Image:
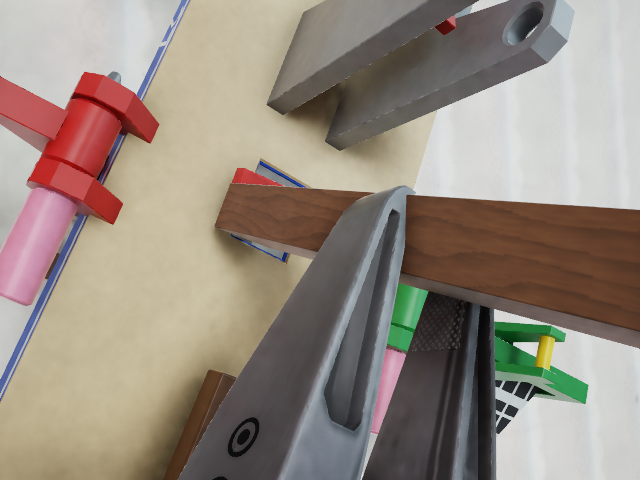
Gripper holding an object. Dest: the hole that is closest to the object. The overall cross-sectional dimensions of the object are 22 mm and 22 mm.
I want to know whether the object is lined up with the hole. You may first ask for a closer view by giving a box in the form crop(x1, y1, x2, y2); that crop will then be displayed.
crop(110, 60, 430, 380)
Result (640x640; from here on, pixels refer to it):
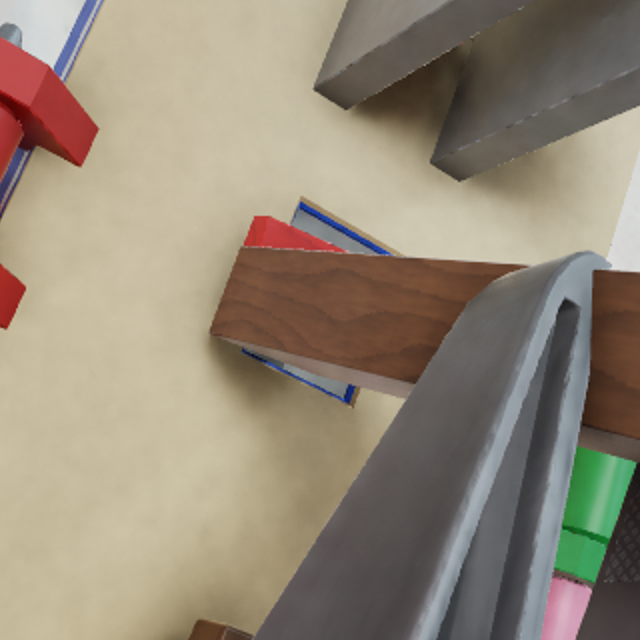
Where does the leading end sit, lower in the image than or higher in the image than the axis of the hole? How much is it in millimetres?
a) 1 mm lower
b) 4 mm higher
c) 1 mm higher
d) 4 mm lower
b
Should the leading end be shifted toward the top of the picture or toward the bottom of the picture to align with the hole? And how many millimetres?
Down, 4 mm
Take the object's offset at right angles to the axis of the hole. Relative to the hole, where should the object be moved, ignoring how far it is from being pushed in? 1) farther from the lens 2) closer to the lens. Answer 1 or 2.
1
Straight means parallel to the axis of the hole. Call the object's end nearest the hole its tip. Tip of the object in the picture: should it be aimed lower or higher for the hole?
lower
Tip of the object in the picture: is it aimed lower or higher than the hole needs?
higher
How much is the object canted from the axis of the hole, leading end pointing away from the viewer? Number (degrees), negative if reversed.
5
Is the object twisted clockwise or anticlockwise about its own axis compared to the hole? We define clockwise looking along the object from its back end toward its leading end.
Anticlockwise
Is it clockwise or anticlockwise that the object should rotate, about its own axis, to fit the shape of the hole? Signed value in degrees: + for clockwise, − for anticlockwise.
5
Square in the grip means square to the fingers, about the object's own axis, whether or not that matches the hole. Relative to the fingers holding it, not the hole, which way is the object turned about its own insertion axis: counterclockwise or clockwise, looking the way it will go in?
Counterclockwise
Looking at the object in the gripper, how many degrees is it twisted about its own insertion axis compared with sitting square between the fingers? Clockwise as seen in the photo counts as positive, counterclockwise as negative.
-12°
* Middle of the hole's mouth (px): [327, 302]
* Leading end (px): [281, 294]
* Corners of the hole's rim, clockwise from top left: [301, 197], [405, 257], [352, 407], [240, 351]
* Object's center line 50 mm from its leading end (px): [425, 315]
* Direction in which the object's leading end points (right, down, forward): [-0.50, -0.10, 0.86]
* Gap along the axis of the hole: 6 mm
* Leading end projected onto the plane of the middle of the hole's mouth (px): [266, 298]
